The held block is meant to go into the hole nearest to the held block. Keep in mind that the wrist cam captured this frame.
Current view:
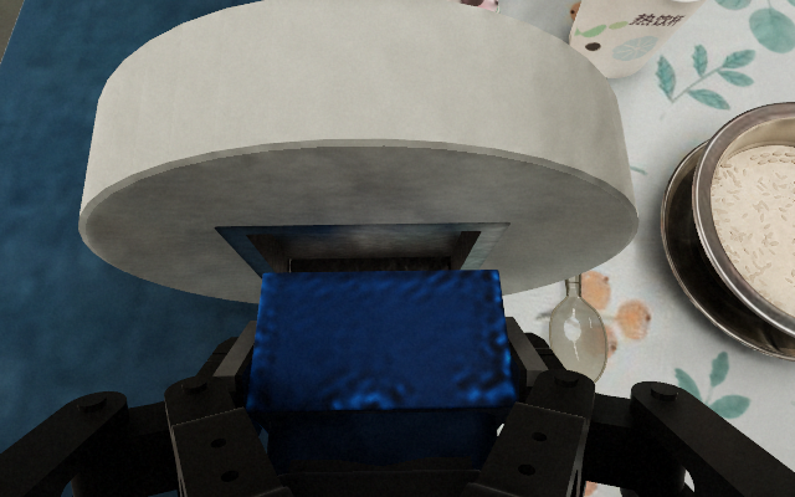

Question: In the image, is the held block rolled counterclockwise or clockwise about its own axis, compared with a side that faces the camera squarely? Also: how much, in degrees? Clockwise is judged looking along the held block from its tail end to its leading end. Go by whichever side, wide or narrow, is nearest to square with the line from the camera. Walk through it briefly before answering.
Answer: Across its leading end, its midline runs from [283, 320] to [481, 316]
Square to the camera, that would run from [282, 319] to [481, 317]
So it's rolled about 0°
=> 0°
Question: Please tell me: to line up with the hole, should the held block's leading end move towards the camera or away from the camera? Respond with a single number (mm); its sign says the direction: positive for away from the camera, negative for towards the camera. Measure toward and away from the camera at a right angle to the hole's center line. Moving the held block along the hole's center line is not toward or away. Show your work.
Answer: Leading end at [382, 318], hole at [367, 264]
Gap along the axis ≈ 18.9 mm
Pushed straight in, it lands at [381, 261]
Its miss has a component of 2.6 px towards the camera
Scale that way ≈ 0.81 px/mm
Offset = 2.6 / 0.81 = 3.2 mm
=> 3.2
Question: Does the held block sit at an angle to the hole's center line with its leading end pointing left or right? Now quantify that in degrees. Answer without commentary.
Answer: Right, 1°
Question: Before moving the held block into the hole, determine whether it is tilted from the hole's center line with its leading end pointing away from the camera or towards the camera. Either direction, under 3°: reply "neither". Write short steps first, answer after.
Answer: If it were straight, the held block would be seen about 81° from end-on
It's seen about 67° from end-on
Its tail end leans 81 - 67 = 14° towards the camera, so its leading end points away from the camera
=> Away
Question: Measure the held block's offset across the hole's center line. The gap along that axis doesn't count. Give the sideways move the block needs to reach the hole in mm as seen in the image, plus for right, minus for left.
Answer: -4.7 mm
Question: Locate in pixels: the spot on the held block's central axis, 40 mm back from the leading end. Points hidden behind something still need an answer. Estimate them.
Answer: [384, 451]
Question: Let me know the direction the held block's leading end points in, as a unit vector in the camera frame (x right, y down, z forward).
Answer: [-0.02, -0.86, 0.51]
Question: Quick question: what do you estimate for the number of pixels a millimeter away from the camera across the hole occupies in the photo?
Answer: 0.8
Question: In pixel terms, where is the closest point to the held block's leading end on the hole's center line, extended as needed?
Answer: [368, 320]
